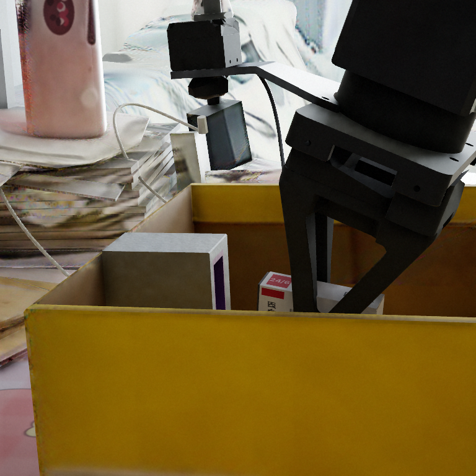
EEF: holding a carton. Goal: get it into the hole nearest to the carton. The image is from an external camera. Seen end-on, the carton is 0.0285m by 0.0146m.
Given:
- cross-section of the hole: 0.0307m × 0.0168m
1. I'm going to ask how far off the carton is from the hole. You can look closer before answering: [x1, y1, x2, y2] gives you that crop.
[140, 210, 330, 400]
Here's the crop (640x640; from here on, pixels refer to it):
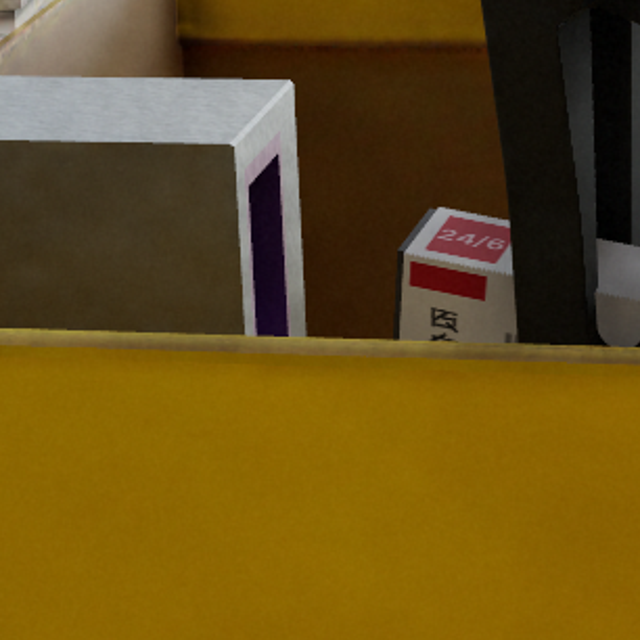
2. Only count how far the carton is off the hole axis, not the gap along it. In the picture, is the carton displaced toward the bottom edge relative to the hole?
Yes
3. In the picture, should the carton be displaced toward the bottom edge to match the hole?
No
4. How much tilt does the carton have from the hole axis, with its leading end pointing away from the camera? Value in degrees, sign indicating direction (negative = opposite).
3.3
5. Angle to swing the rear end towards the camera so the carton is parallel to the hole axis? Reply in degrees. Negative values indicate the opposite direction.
-3.3
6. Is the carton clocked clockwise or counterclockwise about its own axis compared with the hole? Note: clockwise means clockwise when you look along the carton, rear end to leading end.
Counterclockwise
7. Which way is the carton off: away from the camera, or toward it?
toward
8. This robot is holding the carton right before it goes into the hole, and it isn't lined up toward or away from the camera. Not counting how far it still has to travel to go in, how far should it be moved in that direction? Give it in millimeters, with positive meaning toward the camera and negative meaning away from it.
-5.4 mm
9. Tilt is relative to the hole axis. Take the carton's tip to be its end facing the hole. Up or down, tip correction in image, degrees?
Down 9.8°
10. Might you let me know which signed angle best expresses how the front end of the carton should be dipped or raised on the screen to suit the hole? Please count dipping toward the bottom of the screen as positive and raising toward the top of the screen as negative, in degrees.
+9.8°
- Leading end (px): x=408, y=323
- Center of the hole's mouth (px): x=269, y=277
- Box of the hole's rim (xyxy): [248, 152, 289, 405]
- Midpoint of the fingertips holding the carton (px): x=591, y=427
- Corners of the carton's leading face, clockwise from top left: x=431, y=204, x=421, y=391, x=385, y=441, x=395, y=251
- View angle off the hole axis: 75.7°
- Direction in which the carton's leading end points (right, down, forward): [-0.94, -0.18, 0.29]
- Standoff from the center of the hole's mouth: 20.6 mm
